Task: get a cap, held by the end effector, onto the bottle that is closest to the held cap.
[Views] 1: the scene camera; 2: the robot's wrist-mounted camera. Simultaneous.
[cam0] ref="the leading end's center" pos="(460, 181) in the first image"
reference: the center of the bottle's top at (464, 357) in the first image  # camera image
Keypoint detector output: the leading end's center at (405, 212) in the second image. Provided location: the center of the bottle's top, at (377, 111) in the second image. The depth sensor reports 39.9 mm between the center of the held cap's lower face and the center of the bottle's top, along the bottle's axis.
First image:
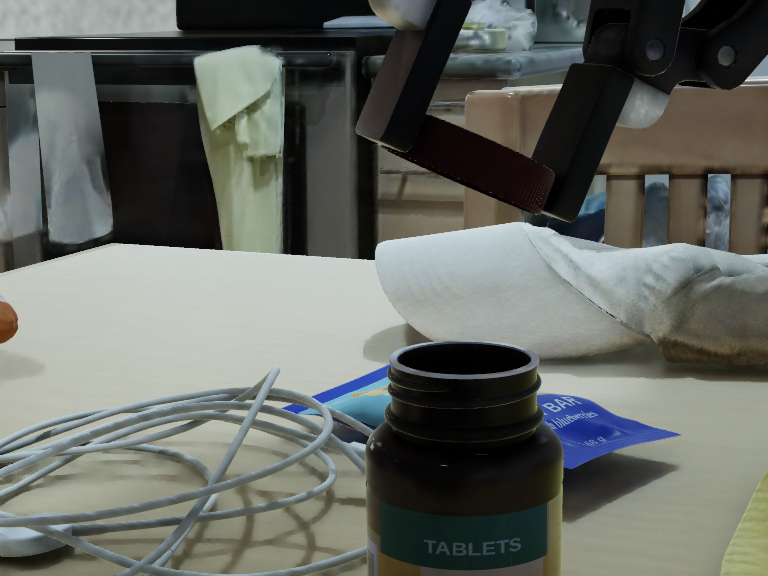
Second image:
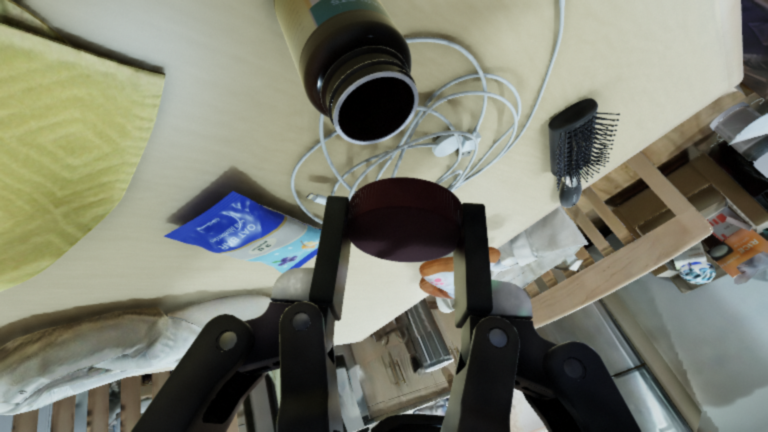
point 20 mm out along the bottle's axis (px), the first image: (464, 273)
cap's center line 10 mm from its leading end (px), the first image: (476, 142)
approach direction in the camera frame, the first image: [0.01, 0.98, 0.19]
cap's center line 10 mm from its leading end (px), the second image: (403, 236)
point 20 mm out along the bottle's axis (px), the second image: (395, 148)
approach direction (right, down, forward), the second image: [-0.35, -0.80, 0.48]
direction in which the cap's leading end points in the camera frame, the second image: [0.08, -0.84, 0.53]
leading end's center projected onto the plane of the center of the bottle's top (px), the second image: (369, 135)
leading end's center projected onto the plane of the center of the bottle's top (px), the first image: (460, 345)

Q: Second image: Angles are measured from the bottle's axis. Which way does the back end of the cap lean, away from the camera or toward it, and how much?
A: Toward the camera, 9 degrees.

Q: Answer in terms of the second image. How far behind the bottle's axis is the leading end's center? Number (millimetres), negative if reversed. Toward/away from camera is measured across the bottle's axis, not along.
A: 10.1

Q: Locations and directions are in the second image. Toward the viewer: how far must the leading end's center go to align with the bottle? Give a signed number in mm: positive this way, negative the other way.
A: 10.1

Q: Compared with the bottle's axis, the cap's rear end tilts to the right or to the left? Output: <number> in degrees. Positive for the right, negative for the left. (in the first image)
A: 23

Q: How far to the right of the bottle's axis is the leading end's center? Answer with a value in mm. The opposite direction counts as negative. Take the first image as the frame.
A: -1.0

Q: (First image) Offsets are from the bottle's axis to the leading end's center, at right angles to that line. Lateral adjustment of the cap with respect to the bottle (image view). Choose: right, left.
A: Right
